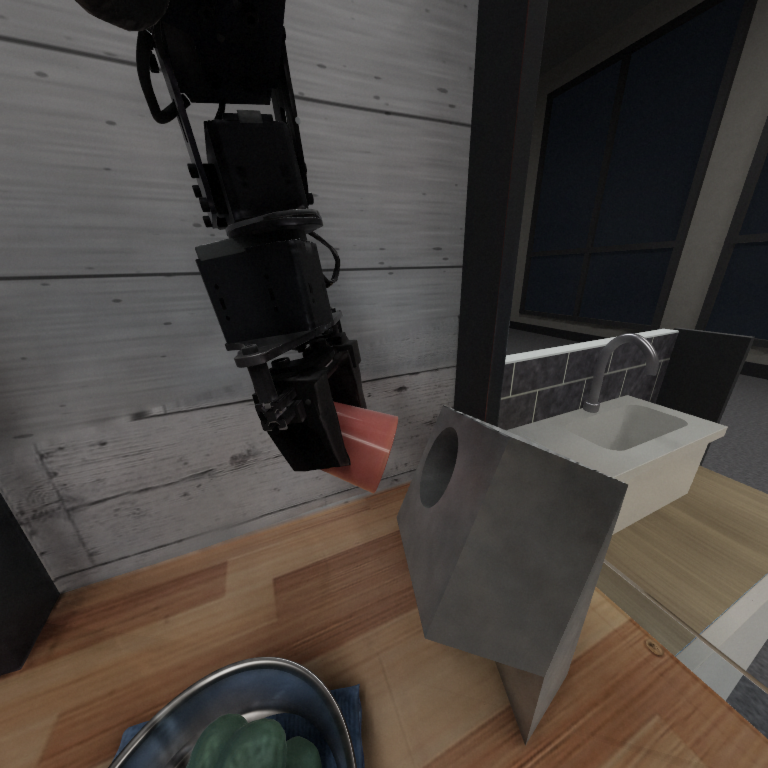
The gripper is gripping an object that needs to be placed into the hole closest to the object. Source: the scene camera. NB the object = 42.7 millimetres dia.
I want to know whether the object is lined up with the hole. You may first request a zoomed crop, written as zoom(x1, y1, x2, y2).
zoom(340, 380, 520, 560)
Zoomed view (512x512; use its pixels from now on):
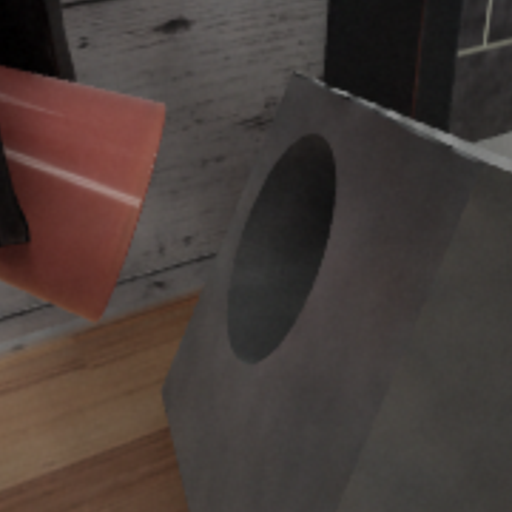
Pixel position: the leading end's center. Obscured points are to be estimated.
(131, 210)
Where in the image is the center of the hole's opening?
(277, 244)
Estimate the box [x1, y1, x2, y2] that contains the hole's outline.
[227, 133, 335, 364]
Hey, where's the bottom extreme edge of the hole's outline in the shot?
(239, 360)
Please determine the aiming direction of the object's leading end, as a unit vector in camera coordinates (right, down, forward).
[0.95, 0.32, 0.00]
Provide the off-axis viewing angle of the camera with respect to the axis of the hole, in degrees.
70
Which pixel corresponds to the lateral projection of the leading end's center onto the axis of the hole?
(138, 190)
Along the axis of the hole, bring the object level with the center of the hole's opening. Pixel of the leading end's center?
(271, 263)
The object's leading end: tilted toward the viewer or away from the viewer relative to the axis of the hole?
Toward
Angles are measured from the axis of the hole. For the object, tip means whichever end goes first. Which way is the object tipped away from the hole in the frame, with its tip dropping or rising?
rising
